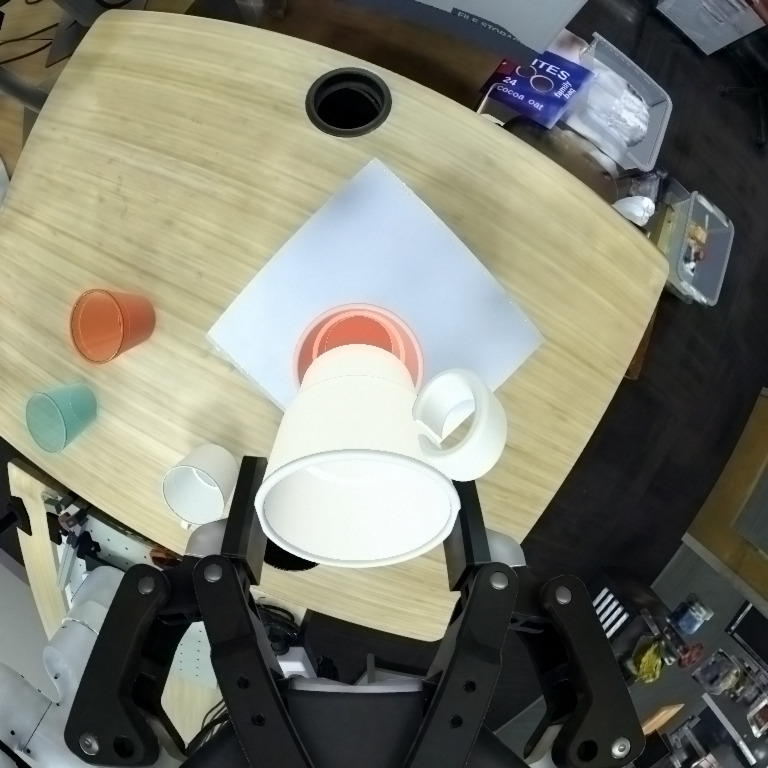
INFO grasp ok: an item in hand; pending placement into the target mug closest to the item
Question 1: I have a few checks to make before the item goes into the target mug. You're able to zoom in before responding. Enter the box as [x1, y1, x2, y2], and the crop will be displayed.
[110, 200, 500, 590]
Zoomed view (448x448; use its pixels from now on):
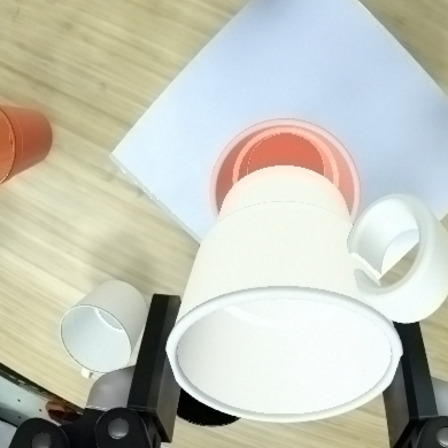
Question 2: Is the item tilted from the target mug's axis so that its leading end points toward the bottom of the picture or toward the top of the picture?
up
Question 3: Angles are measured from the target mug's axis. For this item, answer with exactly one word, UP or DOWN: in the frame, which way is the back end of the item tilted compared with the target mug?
DOWN
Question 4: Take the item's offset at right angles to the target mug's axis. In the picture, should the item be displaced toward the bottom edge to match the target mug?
No
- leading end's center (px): (284,217)
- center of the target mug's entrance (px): (285,195)
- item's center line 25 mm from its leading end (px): (284,264)
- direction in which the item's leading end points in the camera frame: [-0.05, -0.60, 0.80]
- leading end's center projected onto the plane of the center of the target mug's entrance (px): (284,206)
